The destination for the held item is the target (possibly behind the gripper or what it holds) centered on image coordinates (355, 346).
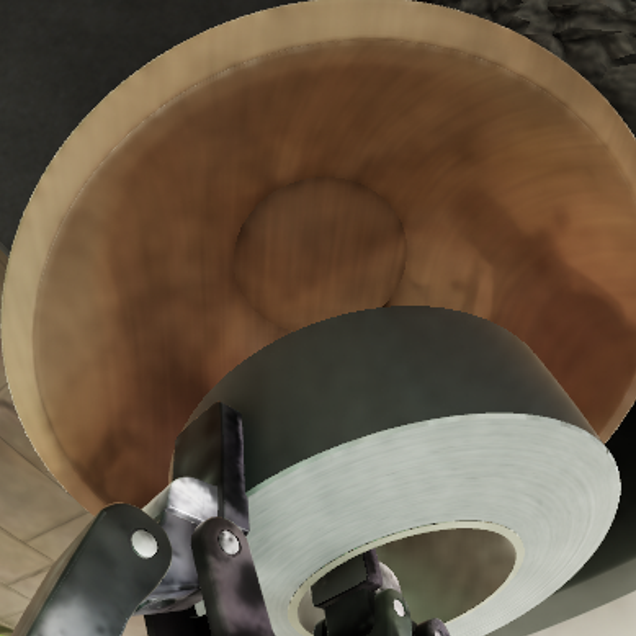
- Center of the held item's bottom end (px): [375, 486]
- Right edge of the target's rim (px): [581, 281]
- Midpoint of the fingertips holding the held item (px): [273, 458]
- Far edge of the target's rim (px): [400, 490]
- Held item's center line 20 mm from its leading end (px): [388, 527]
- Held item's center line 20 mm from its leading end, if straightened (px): [387, 528]
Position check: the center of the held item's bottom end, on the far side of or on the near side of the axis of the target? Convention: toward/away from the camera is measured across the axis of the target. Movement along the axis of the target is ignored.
Far side
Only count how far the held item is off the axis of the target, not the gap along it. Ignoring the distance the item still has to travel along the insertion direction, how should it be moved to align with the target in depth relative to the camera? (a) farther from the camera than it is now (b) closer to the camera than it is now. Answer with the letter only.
b
